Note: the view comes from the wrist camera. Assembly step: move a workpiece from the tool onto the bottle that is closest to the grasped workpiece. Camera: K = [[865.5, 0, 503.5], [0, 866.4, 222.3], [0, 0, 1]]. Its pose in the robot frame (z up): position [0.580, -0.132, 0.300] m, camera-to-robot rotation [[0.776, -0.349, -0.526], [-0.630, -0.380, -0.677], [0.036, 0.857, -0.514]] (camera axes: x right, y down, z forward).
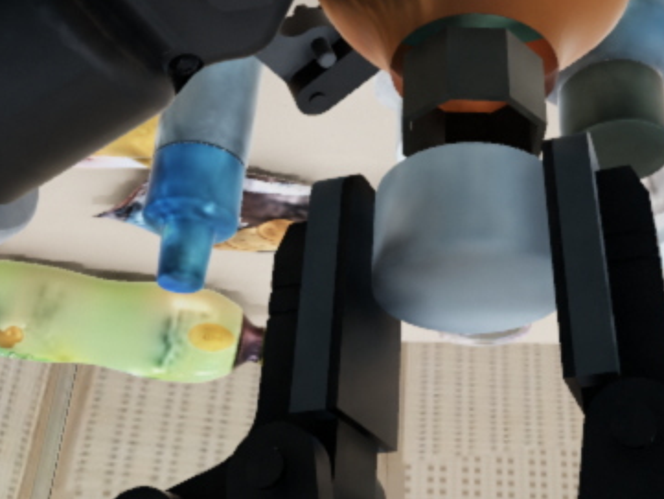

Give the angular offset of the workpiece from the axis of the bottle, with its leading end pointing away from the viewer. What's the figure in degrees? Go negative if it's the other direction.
0

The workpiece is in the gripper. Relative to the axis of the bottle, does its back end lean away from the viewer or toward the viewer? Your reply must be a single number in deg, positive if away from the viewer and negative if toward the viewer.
0

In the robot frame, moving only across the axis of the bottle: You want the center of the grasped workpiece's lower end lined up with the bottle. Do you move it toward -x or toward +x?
+x

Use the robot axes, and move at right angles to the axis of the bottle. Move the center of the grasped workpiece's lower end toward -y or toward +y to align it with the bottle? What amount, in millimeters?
+y, 1.4 mm

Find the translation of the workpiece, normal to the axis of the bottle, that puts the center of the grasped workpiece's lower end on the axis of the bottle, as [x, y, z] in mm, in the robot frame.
[1.9, 1.4, 0.0]

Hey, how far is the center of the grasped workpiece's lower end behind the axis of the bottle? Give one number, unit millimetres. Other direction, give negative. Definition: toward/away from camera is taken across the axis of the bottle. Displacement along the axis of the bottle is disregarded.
+2.3

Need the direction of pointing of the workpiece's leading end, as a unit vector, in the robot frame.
[-0.01, 0.00, -1.00]

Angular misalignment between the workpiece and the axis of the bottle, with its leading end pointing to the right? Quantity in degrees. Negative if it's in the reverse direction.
0
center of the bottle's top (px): (473, 140)
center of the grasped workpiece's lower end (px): (471, 196)
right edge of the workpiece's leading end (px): (565, 193)
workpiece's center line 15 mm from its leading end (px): (473, 281)
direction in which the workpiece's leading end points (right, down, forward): [-0.04, -0.85, 0.52]
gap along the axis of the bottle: 9.0 mm
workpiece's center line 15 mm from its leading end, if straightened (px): (472, 281)
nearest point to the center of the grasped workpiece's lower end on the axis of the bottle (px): (474, 187)
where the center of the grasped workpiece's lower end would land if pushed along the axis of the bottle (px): (470, 148)
